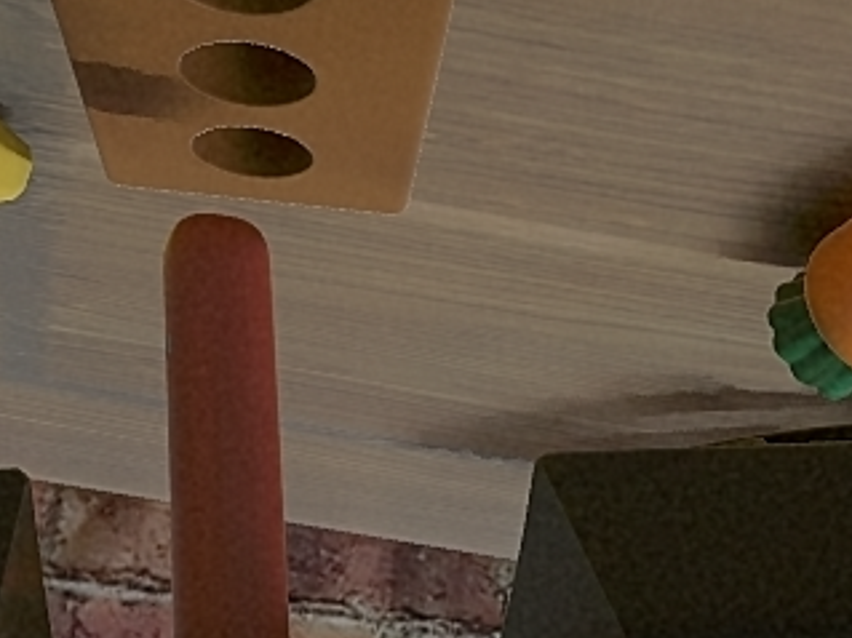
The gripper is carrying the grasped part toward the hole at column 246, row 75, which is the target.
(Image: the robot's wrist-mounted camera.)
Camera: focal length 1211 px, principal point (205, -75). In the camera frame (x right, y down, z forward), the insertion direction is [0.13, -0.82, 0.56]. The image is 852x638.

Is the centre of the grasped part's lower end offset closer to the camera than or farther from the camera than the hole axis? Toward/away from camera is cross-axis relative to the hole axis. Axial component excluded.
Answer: farther

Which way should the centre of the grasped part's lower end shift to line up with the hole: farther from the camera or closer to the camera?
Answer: closer

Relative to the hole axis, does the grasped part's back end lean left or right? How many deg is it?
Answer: right, 5 degrees

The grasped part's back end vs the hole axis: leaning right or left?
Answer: right

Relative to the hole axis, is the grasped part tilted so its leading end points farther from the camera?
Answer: yes

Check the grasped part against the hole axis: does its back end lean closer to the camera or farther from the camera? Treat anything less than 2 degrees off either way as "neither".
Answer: closer

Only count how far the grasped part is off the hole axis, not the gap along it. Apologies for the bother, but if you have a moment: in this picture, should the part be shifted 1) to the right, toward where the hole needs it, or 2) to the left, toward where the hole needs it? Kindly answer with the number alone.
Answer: 1

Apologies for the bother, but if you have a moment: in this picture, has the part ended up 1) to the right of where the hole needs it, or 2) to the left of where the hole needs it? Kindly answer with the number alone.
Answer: 2
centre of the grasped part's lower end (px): (214, 222)
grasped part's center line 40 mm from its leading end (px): (202, 523)
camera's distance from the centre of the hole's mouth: 17.8 cm
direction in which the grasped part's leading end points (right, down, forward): [0.04, -0.77, 0.63]
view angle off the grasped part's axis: 65 degrees
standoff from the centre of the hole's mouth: 18.8 mm
